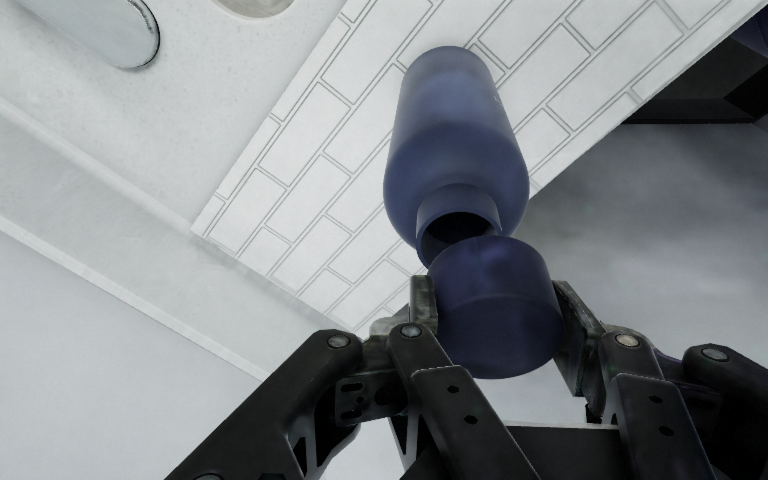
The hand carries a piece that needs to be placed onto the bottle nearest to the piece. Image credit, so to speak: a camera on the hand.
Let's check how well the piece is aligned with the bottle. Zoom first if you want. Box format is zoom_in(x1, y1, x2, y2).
zoom_in(380, 170, 620, 410)
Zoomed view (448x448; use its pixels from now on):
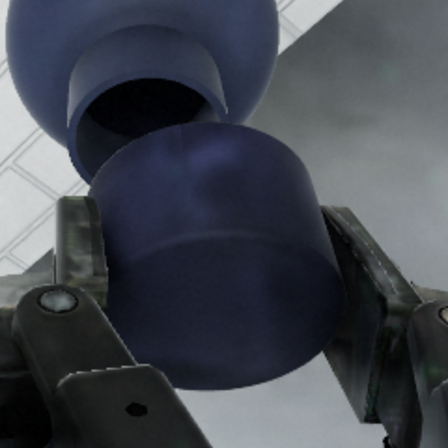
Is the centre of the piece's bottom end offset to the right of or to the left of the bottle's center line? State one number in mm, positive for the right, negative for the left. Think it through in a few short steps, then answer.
Leading end at [196, 204], bottle at [148, 140]
Gap along the axis ≈ 31.2 mm
Pushed straight on, it lands at [183, 116]
Its miss has a component of 38.1 px to the right
Scale that way ≈ 4.58 px/mm
Offset = 38.1 / 4.58 = 8.3 mm
Final answer: 8.3
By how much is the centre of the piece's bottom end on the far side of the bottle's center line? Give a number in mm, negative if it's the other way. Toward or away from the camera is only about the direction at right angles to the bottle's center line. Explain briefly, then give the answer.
Leading end at [196, 204], bottle at [148, 140]
Gap along the axis ≈ 31.2 mm
Pushed straight on, it lands at [183, 116]
Its miss has a component of 20.5 px nearer to the camera
Scale that way ≈ 3.76 px/mm
Offset = 20.5 / 3.76 = 5.5 mm
Final answer: -5.5
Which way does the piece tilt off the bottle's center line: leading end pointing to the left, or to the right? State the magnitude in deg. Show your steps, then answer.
Leading end at [196, 204]
20 mm back along its center line: [210, 286]
If it were straight, that would be at [207, 277]
The difference has a component of 1.8 px to the right
At about 5.92 px/mm, that's 1.8 / 5.92 = 0.3 mm
Its back end leans asin(0.3 / 20) = 1° that way, so its leading end points to the left
Final answer: left, 1°
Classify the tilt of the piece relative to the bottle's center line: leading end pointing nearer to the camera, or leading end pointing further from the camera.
nearer
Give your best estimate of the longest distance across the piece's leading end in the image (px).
228 px
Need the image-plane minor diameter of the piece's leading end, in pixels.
158 px
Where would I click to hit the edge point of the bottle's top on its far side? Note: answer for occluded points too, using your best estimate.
[156, 205]
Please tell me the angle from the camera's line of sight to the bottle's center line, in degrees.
34°
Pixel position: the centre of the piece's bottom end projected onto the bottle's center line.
[155, 230]
